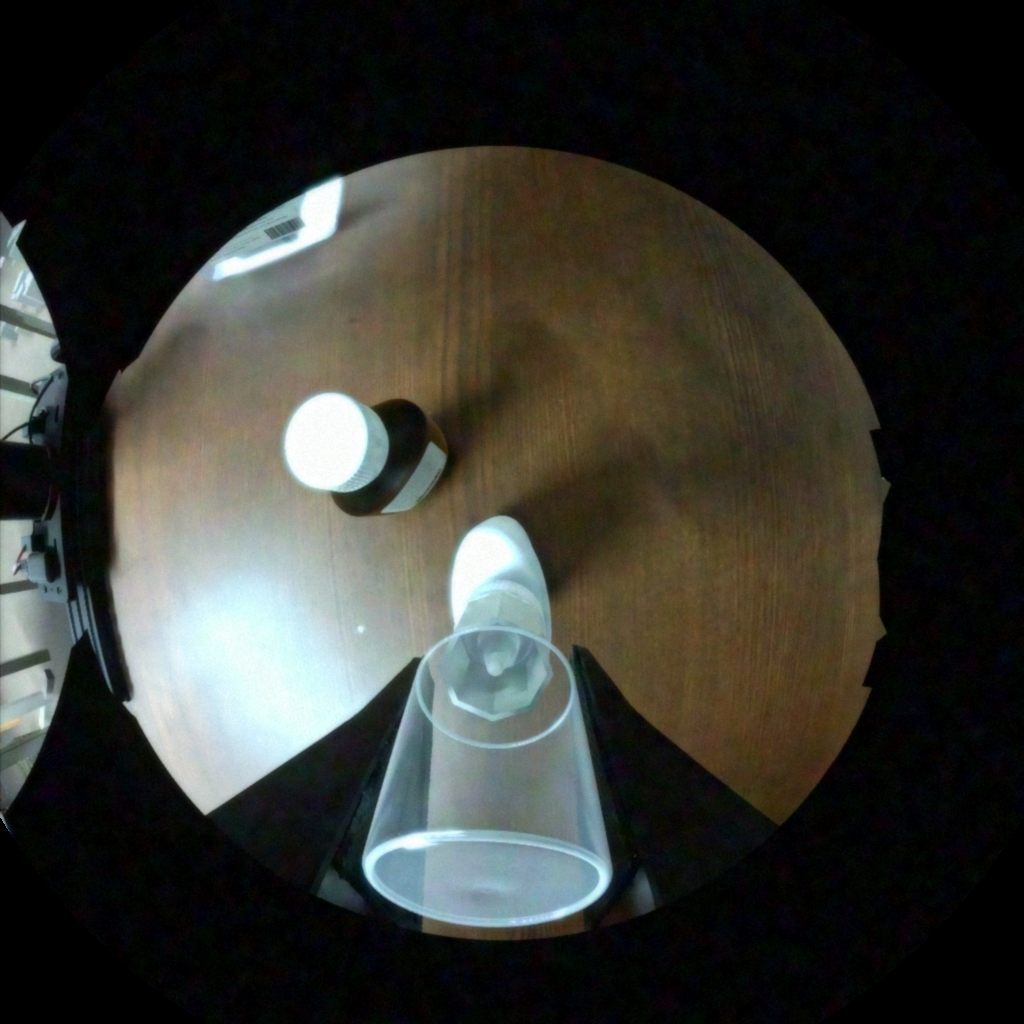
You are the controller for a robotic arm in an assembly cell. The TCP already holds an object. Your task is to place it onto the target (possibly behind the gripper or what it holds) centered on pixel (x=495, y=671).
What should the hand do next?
Swing the object's back end 2° left and 13° toward the camera, pivoting on its leading end. Then guide it straight on.
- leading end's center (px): (495, 692)
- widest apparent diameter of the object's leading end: 159 px
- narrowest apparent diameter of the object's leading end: 121 px
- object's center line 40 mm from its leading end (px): (486, 881)
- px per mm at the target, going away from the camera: 4.1
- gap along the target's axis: 11.6 mm
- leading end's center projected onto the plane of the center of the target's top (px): (497, 669)
